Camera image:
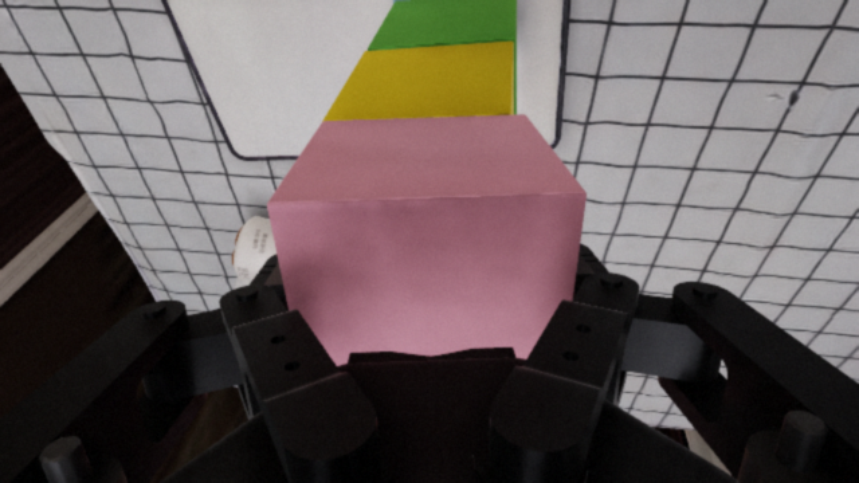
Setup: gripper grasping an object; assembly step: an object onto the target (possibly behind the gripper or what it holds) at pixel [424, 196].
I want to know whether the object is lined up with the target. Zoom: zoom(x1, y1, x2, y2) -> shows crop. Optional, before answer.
zoom(280, 23, 740, 483)
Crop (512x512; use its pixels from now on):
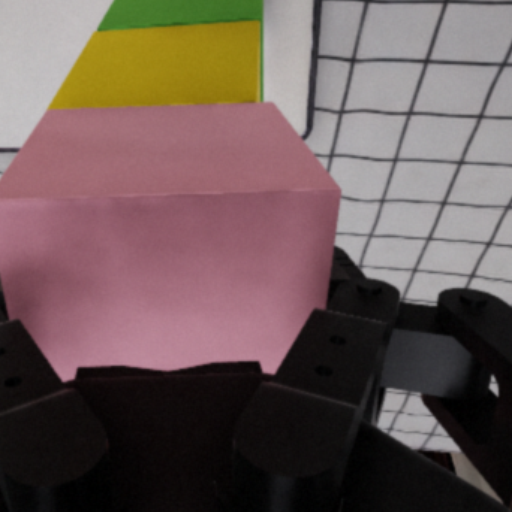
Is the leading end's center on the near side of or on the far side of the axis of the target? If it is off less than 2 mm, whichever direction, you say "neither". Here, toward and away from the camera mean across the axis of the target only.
near side
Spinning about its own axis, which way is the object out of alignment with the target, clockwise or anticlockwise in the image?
It's out clockwise.
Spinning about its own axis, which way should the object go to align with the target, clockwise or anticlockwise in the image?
It should go anticlockwise.
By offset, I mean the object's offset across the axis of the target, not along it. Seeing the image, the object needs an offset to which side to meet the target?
The left
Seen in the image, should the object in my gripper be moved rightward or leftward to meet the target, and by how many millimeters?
Leftward, 2.2 mm
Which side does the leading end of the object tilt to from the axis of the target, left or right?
left
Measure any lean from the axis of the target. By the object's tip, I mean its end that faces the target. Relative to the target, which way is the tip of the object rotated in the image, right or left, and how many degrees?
Left, 6 degrees
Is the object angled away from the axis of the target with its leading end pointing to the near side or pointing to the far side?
far side
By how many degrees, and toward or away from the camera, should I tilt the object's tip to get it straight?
16 degrees, toward the camera.
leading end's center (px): [163, 208]
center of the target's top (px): [161, 193]
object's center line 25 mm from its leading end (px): [165, 244]
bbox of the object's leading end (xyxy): [46, 100, 274, 298]
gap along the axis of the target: 16.0 mm
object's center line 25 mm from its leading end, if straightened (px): [152, 260]
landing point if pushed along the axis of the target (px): [170, 181]
